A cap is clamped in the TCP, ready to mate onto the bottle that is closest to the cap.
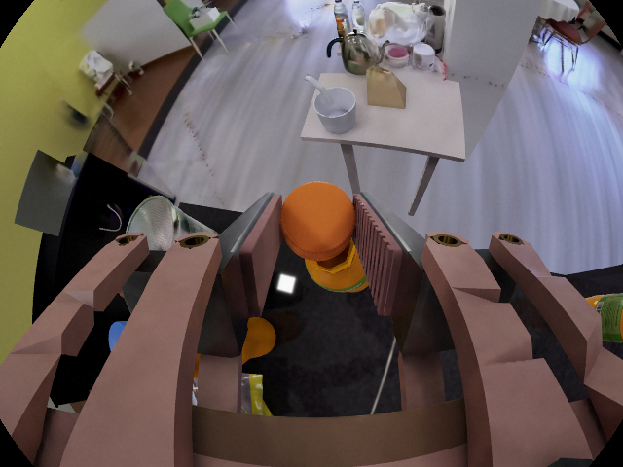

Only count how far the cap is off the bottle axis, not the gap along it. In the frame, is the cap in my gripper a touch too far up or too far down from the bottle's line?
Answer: up
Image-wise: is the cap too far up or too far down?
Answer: Too far up
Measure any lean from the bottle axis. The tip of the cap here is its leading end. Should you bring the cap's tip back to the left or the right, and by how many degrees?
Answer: The right, 13°
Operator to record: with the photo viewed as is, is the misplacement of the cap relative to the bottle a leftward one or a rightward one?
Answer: Leftward
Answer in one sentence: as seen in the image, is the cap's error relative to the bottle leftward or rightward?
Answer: Its error is leftward.
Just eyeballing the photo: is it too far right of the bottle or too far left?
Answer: It's too far left.
